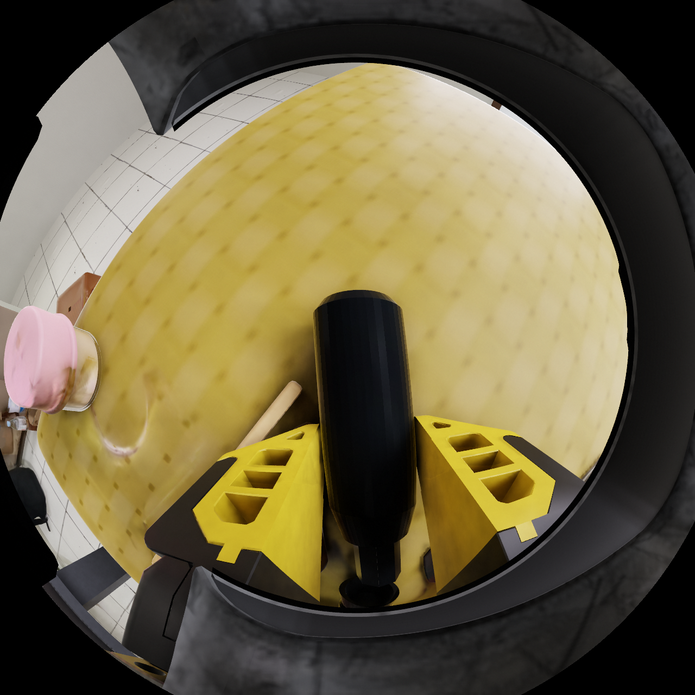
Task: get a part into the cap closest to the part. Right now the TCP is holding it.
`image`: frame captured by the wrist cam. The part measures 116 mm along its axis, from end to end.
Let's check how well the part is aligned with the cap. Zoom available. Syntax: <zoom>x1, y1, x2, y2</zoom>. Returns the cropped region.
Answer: <zoom>270, 440, 520, 690</zoom>
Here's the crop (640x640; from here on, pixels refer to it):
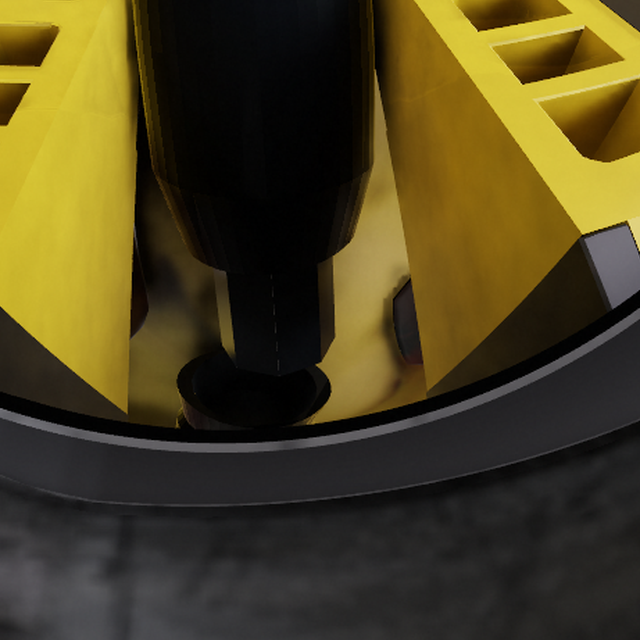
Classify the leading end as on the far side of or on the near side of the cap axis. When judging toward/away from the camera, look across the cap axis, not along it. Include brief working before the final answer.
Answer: Leading end at [278, 342], cap at [254, 385]
Gap along the axis ≈ 9.3 mm
Pushed straight in, it lands at [270, 379]
Its miss has a component of 8.1 px to the far side
Scale that way ≈ 3.38 px/mm
Offset = 8.1 / 3.38 = 2.4 mm
Final answer: far side
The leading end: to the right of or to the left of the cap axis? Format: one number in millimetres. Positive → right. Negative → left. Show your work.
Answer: Leading end at [278, 342], cap at [254, 385]
Gap along the axis ≈ 9.3 mm
Pushed straight in, it lands at [270, 379]
Its miss has a component of 14.1 px right
Scale that way ≈ 5.82 px/mm
Offset = 14.1 / 5.82 = 2.4 mm
Final answer: 2.4
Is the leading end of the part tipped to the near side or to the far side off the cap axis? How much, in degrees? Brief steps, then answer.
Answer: If it were straight, the part would be seen about 53° from end-on
It's seen about 51° from end-on
Its back end leans 53 - 51 = 2° to the near side, so its leading end points to the far side
Final answer: 2° to the far side
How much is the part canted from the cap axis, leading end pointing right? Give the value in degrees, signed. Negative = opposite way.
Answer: 11
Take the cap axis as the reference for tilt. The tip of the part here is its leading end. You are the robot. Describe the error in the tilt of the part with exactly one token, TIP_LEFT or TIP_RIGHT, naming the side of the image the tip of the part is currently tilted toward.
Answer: TIP_RIGHT
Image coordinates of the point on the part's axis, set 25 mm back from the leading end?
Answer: [271, 227]
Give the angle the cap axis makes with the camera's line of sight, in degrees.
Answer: 49
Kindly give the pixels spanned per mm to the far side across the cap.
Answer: 3.4
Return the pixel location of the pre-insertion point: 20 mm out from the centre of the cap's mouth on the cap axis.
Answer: [272, 301]
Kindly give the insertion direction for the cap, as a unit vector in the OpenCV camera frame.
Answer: [-0.11, 0.98, -0.17]
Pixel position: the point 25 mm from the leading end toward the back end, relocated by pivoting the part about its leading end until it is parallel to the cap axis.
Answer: [301, 225]
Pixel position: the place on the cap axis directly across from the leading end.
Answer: [262, 348]
